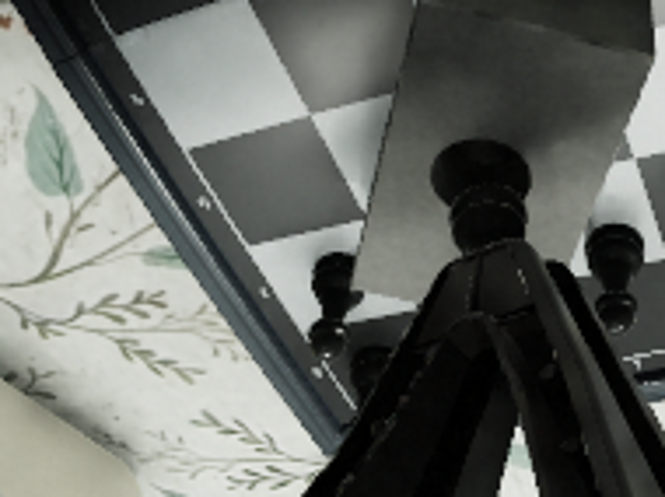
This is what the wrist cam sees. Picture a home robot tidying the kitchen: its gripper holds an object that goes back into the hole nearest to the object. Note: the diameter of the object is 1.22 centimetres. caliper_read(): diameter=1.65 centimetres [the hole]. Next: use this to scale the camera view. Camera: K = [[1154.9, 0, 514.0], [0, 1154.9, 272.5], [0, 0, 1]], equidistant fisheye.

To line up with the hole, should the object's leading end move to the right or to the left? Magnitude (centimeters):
left, 0.17 cm

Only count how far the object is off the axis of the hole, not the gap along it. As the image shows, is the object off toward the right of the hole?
Yes

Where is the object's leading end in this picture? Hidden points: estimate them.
(488, 211)

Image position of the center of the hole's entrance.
(480, 178)

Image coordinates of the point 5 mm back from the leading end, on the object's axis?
(488, 233)

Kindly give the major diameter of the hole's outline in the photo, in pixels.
102 px

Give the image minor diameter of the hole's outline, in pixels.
78 px

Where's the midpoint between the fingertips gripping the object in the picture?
(500, 277)

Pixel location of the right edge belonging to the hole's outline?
(531, 184)

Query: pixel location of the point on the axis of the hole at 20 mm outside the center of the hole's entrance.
(471, 263)

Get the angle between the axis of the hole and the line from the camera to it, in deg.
40°

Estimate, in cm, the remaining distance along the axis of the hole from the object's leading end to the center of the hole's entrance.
0.77 cm

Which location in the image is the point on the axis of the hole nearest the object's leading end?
(477, 210)

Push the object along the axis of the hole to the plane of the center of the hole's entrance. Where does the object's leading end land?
(491, 179)

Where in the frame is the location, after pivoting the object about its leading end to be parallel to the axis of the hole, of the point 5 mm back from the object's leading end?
(486, 232)
